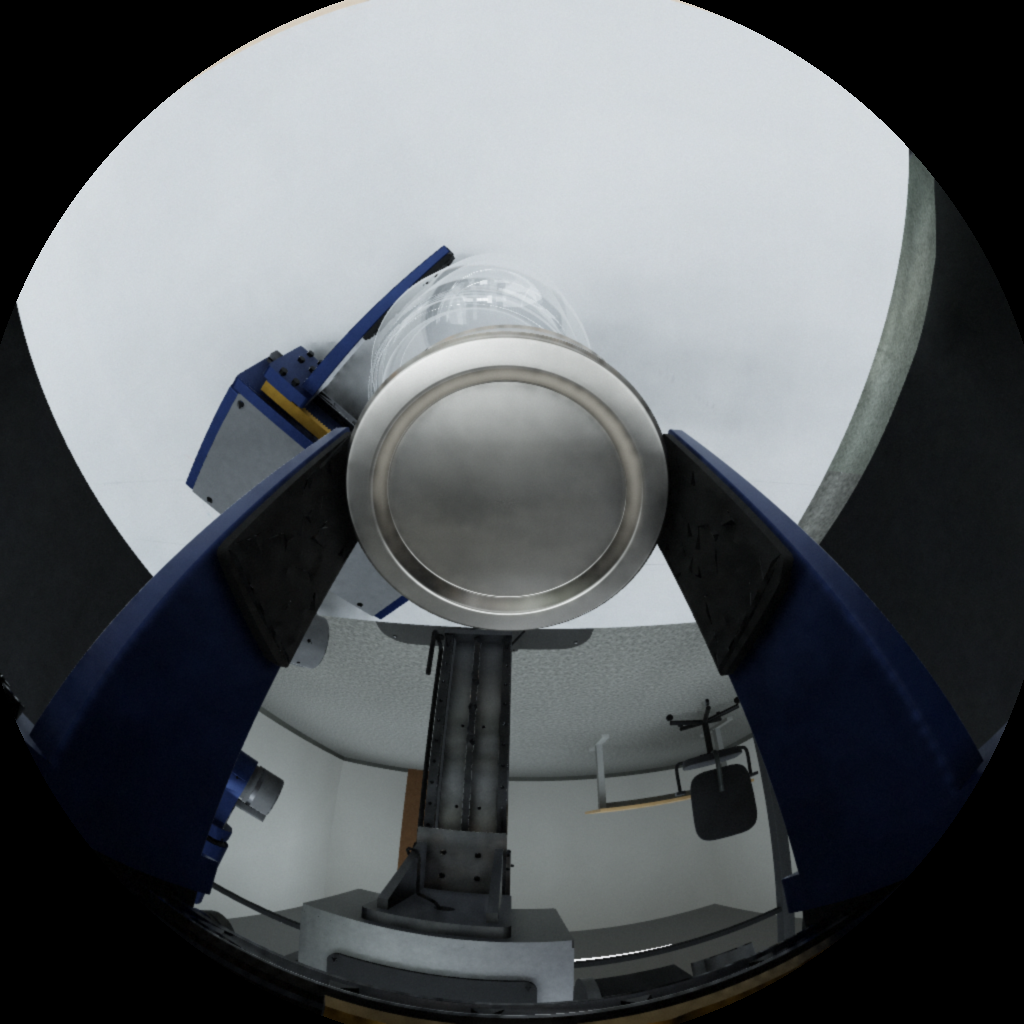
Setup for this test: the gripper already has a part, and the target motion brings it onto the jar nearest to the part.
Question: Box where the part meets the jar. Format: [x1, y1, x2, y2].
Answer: [270, 170, 740, 640]
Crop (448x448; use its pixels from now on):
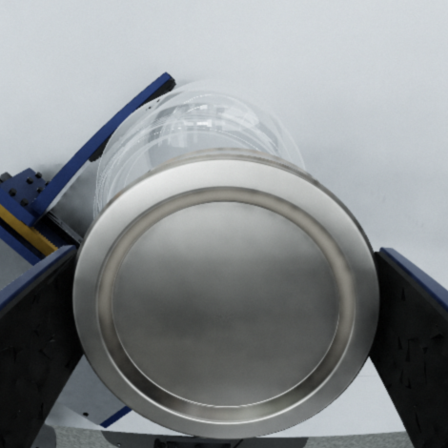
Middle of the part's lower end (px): (226, 289)
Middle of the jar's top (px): (191, 226)
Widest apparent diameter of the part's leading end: 267 px
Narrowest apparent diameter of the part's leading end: 249 px
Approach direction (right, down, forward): [0.02, -0.67, 0.74]
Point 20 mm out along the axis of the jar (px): (182, 262)
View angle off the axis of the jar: 27°
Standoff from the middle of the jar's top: 16.4 mm
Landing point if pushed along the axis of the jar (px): (228, 257)
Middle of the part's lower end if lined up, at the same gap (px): (184, 255)
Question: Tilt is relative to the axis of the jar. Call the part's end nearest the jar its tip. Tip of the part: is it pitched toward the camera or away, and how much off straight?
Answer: Away, 14°
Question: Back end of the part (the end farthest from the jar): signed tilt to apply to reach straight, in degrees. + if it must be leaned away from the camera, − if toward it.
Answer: 14°
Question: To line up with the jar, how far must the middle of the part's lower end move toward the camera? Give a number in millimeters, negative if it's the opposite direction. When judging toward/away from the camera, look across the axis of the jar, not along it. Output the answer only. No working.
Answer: +8.7
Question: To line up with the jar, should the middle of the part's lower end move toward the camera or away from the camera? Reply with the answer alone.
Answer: Toward
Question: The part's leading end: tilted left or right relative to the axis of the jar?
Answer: Right
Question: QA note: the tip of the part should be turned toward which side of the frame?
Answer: Left
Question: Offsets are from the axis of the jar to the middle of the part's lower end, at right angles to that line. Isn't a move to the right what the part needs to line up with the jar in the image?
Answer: No
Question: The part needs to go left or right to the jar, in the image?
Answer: Left
